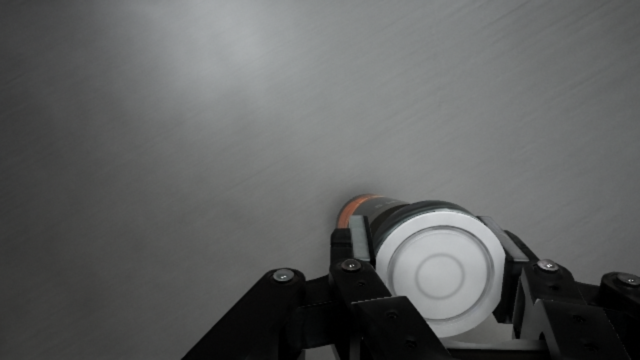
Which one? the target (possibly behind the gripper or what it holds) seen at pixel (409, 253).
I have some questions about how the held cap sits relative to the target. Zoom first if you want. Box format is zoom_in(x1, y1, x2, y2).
zoom_in(250, 90, 520, 360)
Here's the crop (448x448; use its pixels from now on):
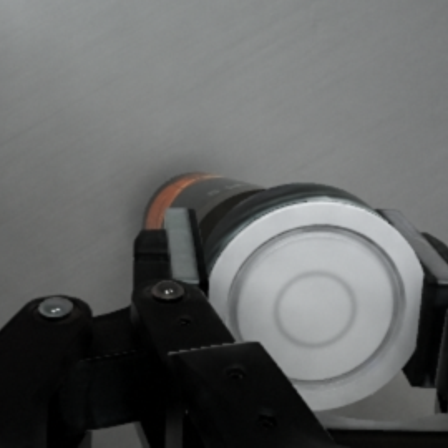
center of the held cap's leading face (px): [298, 282]
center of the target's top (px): [263, 270]
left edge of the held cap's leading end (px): [195, 280]
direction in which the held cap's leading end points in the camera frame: [0.00, -0.22, 0.98]
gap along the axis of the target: 37.1 mm
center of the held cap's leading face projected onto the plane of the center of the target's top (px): [249, 252]

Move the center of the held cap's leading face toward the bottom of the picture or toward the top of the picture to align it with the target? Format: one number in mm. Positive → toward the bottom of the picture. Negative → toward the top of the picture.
4.7

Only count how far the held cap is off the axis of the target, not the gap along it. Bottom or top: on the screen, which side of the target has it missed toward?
top

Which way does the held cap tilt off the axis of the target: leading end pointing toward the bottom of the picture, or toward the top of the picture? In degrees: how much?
11° up

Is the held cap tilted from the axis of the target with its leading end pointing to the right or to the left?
right

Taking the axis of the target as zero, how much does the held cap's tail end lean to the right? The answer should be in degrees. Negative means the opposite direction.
-5
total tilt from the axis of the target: 12°
